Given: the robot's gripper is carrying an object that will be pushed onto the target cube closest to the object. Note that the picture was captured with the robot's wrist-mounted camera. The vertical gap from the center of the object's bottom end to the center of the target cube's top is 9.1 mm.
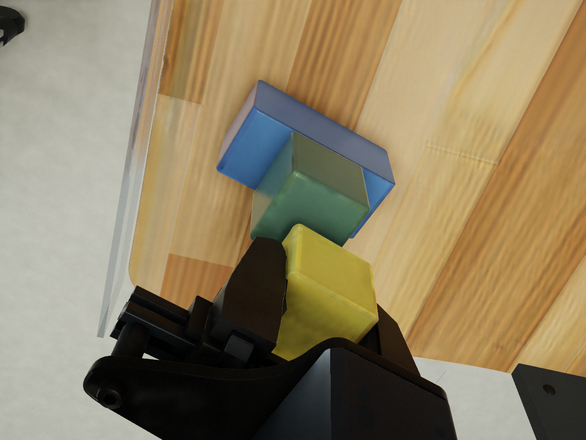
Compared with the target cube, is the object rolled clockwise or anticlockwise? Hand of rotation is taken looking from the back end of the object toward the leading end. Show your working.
Across its leading end, its midline runs from x=271, y=254 to x=347, y=296
Matched to the target cube, that would run from x=270, y=255 to x=348, y=295
So it's rolled about 2° clockwise
Final answer: Clockwise
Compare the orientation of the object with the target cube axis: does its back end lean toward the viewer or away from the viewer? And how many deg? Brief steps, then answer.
If it were straight, the object would be seen about 38° from end-on
It's seen about 33° from end-on
Its back end leans 38 - 33 = 5° toward the viewer, so its leading end points away from the viewer
Final answer: 5 degrees toward
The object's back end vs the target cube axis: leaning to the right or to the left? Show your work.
Leading end at x=310, y=275
20 mm back along its center line: x=309, y=313
If it were straight, that would be at x=311, y=317
The difference has a component of 2.6 px to the left
At about 3.35 px/mm, that's 2.6 / 3.35 = 0.8 mm
Its back end leans asin(0.8 / 20) = 2° that way, so its leading end points to the right
Final answer: Left
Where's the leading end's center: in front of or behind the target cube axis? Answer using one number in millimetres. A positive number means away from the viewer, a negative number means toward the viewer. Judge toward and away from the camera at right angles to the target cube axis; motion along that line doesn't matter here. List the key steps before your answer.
Leading end at x=310, y=275, target cube at x=309, y=225
Gap along the axis ≈ 9.1 mm
Pushed straight on, it lands at x=309, y=259
Its miss has a component of 33.6 px away from the viewer
Scale that way ≈ 2.46 px/mm
Offset = 33.6 / 2.46 = 13.7 mm
Final answer: 13.7
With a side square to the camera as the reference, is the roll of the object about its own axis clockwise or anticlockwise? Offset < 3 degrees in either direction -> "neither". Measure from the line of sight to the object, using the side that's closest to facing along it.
Clockwise
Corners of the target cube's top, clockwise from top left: x=294, y=170, x=372, y=210, x=322, y=275, x=247, y=240
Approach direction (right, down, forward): [0.00, -0.55, 0.84]
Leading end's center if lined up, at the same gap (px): x=309, y=241
